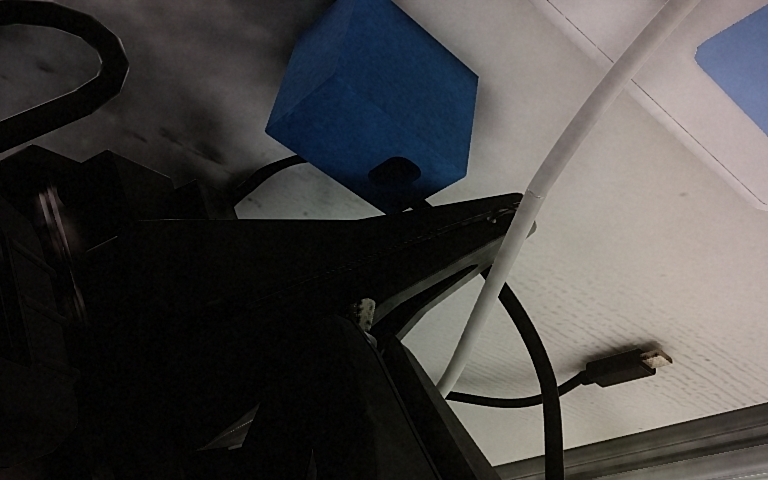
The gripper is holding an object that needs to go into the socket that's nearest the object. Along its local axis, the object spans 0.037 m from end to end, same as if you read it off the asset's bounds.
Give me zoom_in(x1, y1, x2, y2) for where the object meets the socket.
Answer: zoom_in(250, 70, 520, 340)
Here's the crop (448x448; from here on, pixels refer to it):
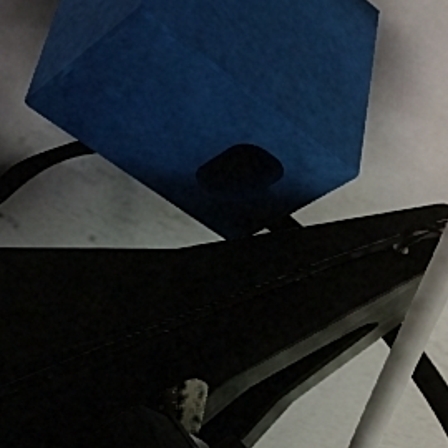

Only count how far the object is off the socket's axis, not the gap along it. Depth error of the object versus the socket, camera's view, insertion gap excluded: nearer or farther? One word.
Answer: nearer

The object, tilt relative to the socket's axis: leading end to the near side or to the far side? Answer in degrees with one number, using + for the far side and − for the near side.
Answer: 0
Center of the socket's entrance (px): (239, 173)
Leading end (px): (178, 392)
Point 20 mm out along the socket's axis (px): (211, 308)
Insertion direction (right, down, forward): [0.16, -0.81, 0.57]
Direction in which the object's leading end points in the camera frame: [0.17, -0.80, 0.57]
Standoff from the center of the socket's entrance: 32 mm
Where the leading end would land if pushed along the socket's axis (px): (227, 160)
